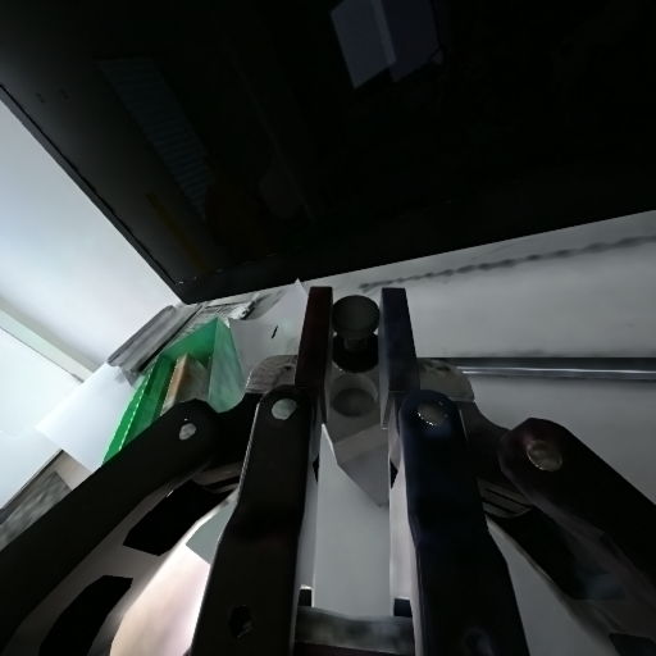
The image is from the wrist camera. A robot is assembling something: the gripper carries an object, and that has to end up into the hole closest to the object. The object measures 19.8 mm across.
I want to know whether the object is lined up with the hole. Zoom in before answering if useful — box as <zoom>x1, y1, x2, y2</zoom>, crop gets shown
<zoom>280, 270, 440, 430</zoom>
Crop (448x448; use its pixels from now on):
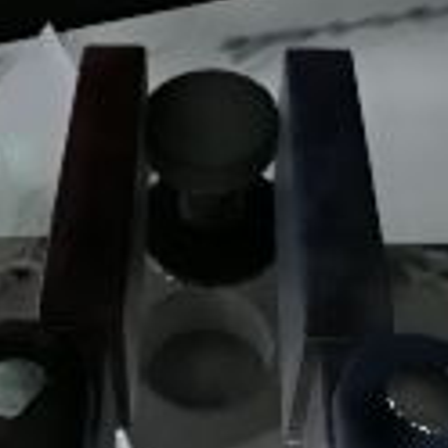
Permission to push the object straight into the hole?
Not yet. Move the object 2.7 mm to the left and 2.7 mm toward the viewer. Then guide it straight in.
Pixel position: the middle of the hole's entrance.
(202, 344)
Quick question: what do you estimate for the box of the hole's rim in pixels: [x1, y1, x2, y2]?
[133, 286, 272, 410]
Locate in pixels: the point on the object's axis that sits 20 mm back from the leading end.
(209, 125)
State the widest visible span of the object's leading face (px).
151 px
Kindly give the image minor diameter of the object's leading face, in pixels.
120 px
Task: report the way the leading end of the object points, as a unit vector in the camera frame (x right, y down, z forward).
[0.09, 0.66, 0.74]
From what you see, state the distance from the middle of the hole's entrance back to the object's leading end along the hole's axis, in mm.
26.2 mm
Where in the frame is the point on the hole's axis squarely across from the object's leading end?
(193, 246)
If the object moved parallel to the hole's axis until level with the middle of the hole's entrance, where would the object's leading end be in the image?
(218, 328)
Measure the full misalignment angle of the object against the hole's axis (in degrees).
1 degree
